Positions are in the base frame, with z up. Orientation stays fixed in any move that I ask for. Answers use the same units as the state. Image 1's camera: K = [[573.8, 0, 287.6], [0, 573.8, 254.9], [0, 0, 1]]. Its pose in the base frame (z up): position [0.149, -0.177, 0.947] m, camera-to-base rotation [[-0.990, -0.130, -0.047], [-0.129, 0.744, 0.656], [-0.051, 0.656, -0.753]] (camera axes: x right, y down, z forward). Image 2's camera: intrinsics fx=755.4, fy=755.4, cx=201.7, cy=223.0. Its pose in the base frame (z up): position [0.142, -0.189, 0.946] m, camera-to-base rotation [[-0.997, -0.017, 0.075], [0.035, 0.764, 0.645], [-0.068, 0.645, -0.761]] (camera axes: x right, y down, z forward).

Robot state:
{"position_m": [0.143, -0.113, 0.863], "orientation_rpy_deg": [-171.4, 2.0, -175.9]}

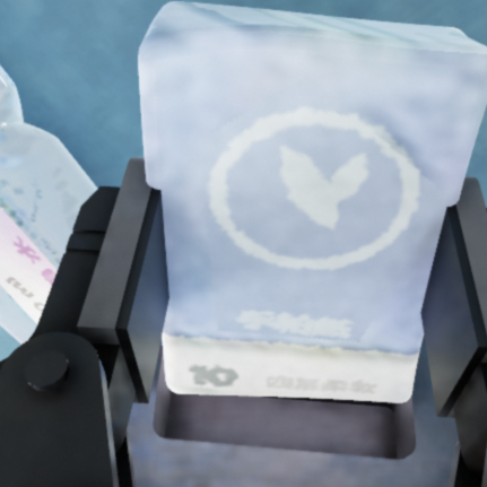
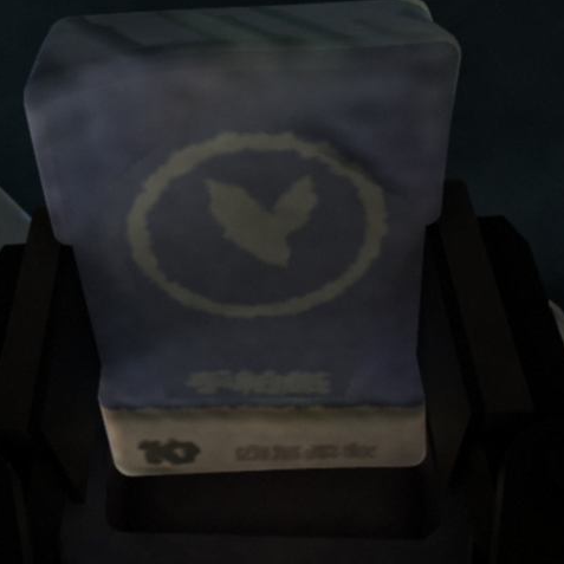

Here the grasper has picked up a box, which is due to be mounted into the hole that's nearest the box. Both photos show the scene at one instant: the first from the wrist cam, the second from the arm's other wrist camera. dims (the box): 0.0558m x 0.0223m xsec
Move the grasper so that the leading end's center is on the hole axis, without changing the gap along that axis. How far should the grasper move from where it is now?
[0.000, 0.000, 0.003]
